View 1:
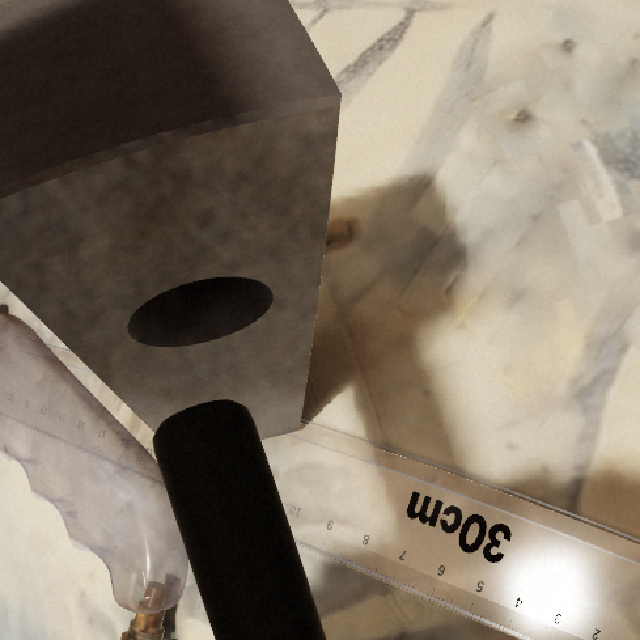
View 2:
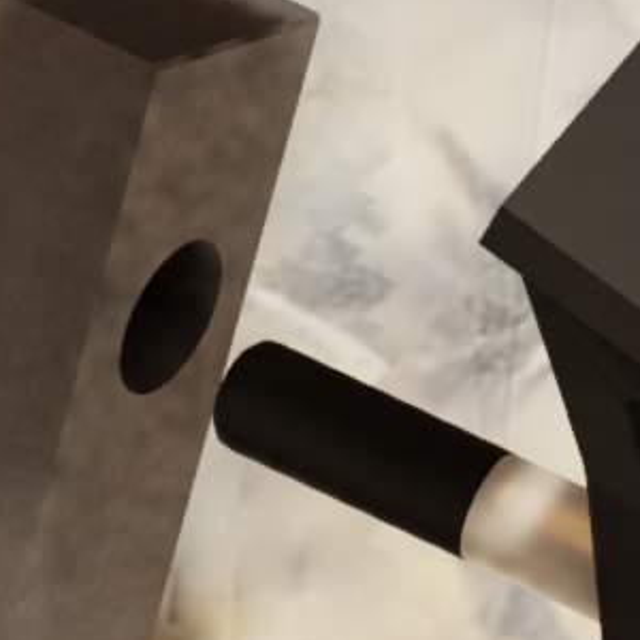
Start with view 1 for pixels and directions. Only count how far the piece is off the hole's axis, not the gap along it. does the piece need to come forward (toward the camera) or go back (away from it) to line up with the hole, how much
forward, 2.3 mm
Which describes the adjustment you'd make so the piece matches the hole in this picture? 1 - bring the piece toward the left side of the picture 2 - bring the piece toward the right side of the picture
2
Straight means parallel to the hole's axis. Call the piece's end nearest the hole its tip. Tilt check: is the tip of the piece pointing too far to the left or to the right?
left
